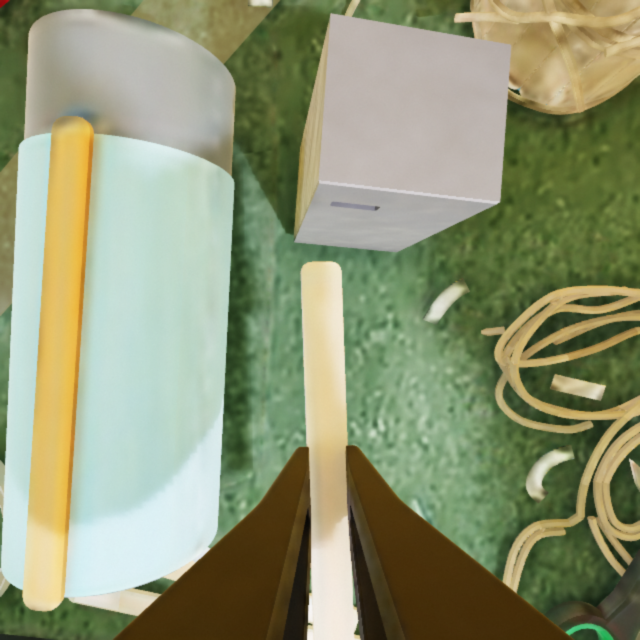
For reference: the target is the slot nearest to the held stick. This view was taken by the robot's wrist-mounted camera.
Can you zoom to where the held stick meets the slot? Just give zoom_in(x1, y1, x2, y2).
zoom_in(200, 170, 450, 420)
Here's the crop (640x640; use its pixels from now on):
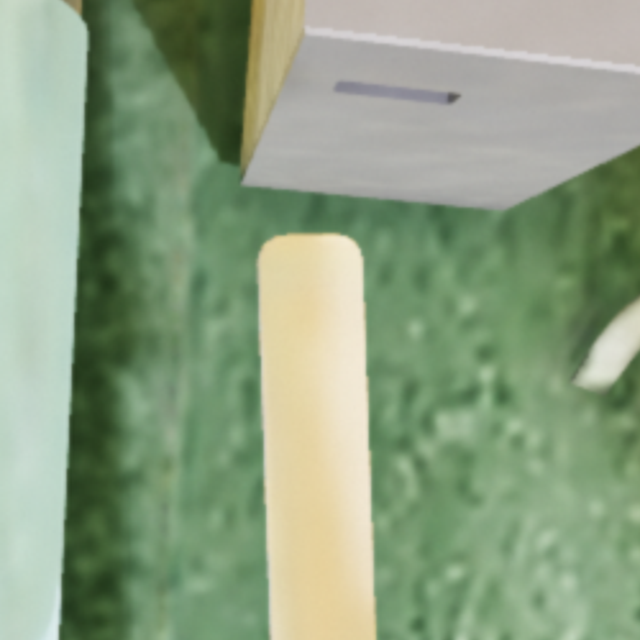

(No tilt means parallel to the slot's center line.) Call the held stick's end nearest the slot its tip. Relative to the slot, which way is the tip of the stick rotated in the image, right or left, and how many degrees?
Left, 6 degrees

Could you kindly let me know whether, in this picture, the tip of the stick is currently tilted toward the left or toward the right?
The tip is tilted toward the left.

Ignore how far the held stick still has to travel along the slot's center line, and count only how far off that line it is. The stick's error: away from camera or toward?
Toward the camera.

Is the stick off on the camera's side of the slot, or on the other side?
the camera's side

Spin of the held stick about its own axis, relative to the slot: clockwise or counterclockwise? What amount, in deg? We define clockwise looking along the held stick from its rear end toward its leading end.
Counterclockwise, 1 degree

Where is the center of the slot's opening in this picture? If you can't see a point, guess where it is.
(396, 93)

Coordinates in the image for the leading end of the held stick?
(309, 235)

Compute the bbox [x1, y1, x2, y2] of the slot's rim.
[331, 80, 462, 105]

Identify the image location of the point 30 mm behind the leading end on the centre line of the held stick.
(318, 524)

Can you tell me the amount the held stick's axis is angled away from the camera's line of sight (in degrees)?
82 degrees

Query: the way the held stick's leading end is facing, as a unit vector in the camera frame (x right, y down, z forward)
[-0.03, -1.00, 0.00]

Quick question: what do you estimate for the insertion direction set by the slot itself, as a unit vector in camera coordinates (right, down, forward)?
[0.07, -1.00, 0.00]

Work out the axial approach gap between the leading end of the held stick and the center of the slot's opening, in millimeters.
16.1 mm

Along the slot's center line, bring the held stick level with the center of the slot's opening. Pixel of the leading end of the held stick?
(320, 81)

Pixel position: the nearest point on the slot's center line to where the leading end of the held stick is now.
(385, 244)

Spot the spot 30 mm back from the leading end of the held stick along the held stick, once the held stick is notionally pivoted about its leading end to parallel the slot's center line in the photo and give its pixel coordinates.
(288, 524)

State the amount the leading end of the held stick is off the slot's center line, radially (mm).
8.5 mm
